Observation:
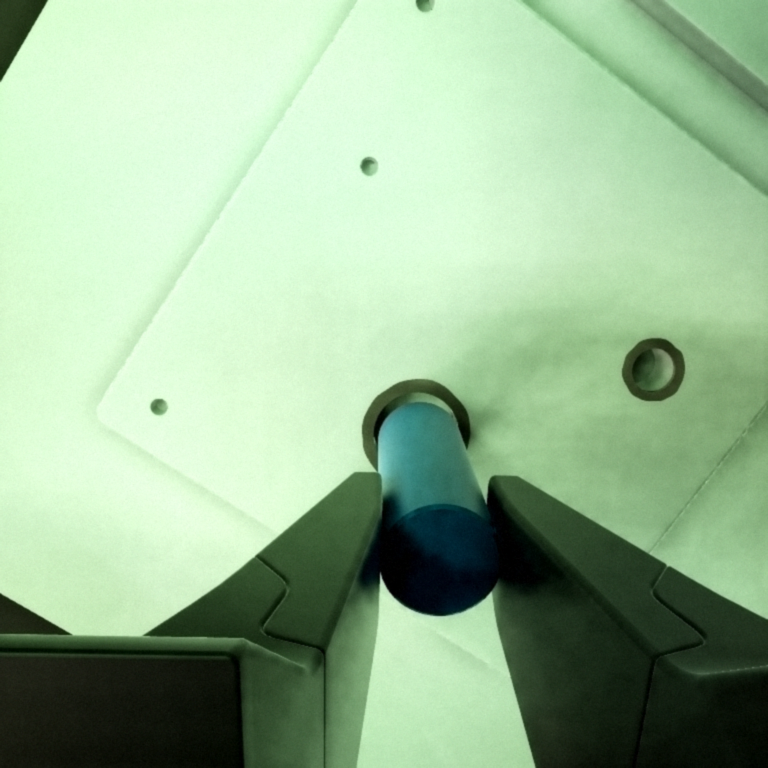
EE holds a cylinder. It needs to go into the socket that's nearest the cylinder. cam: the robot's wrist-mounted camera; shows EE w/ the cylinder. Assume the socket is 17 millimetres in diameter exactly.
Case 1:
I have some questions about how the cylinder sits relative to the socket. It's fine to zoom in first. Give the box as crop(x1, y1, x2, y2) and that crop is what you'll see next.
crop(300, 360, 540, 600)
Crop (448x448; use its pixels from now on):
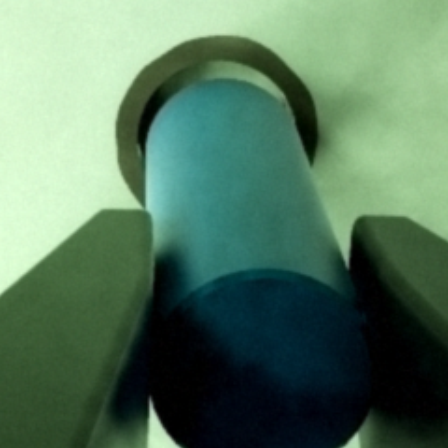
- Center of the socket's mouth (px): (216, 139)
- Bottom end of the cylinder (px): (222, 150)
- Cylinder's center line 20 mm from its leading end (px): (235, 220)
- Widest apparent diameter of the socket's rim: 160 px
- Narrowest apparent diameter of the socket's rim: 153 px
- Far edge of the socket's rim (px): (242, 211)
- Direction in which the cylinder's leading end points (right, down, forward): [-0.01, -0.24, 0.97]
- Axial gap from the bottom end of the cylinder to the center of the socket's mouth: 4.2 mm
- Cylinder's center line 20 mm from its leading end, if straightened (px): (243, 209)
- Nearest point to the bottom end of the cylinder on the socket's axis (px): (220, 149)
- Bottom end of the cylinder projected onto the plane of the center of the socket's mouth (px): (219, 140)
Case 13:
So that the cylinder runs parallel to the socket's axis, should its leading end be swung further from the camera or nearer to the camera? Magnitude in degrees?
Further, 2 deg
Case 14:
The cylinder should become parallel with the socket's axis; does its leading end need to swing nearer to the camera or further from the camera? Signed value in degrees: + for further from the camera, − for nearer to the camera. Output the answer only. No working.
2
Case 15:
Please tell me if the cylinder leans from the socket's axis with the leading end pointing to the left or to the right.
Right
